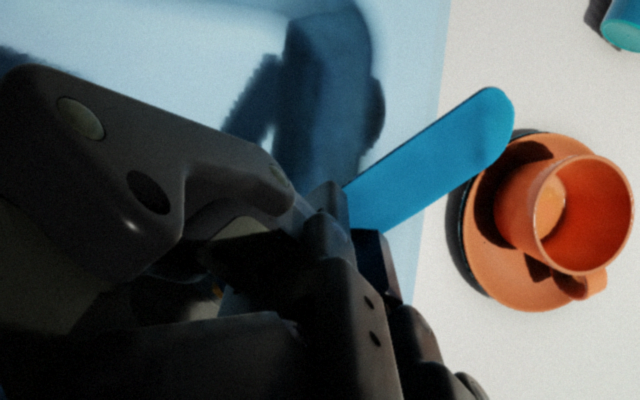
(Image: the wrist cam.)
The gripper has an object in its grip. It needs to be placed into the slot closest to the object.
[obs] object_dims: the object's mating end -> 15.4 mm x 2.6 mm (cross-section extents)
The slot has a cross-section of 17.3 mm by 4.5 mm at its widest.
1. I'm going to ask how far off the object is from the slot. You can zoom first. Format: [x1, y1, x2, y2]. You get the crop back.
[170, 240, 280, 350]
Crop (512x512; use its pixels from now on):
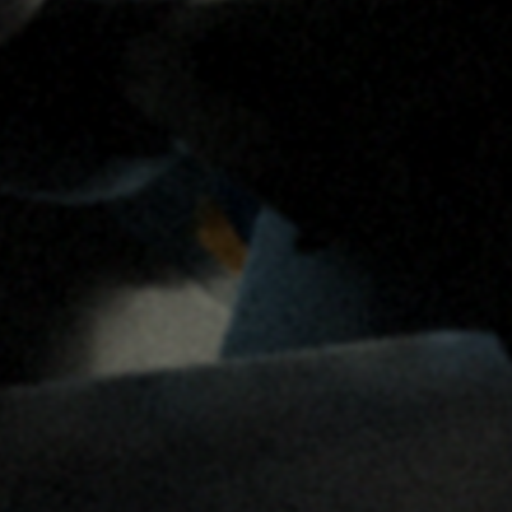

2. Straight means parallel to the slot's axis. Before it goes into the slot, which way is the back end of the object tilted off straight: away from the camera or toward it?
The back end is tilted 4° toward the camera.

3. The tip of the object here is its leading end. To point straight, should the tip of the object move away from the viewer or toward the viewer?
toward
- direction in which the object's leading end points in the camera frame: [-0.74, 0.51, 0.44]

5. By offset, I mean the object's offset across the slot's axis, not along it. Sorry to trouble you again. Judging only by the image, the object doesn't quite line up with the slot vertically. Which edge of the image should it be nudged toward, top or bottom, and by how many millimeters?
Bottom, 4.0 mm

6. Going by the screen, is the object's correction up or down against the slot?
The correction is down on the screen.

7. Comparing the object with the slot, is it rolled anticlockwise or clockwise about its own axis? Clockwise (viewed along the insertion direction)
clockwise

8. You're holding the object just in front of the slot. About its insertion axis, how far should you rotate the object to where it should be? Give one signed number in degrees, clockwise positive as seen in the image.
-10°
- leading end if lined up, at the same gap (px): (313, 282)
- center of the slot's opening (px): (298, 295)
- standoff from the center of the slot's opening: 1.7 mm
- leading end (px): (261, 251)
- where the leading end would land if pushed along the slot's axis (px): (246, 264)
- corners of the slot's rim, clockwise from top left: (213, 200), (394, 349), (382, 389), (196, 238)

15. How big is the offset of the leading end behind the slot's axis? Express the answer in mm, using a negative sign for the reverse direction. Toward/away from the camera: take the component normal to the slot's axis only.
-2.3

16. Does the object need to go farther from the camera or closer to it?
Farther from the camera, by 2.3 mm.
